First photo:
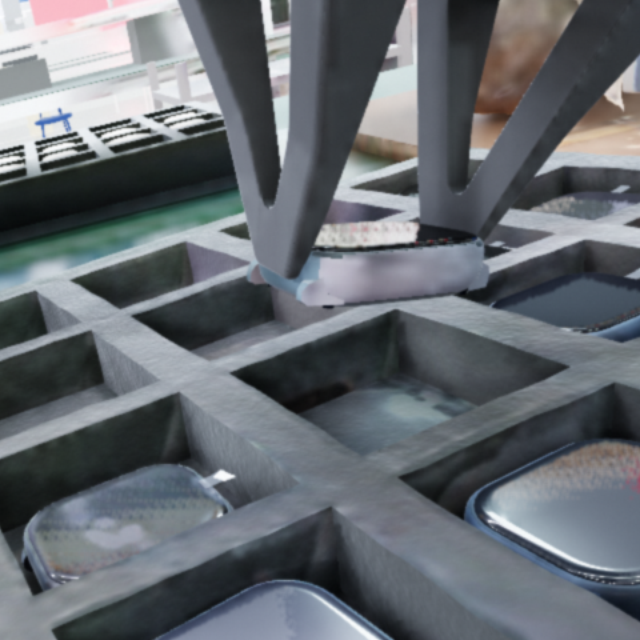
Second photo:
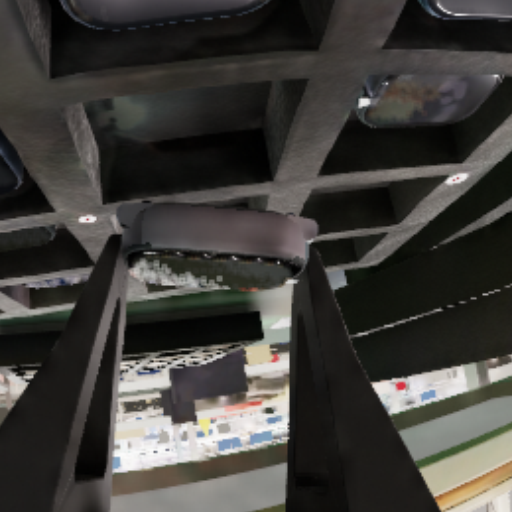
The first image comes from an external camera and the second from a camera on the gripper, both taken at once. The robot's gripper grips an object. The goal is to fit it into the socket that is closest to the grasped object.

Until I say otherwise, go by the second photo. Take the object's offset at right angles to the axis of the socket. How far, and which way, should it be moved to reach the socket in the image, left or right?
4 mm left

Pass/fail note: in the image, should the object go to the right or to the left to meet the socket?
To the left

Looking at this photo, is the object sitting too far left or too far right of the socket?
It's sitting too far right.

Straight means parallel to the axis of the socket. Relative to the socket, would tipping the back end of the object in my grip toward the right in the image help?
Yes
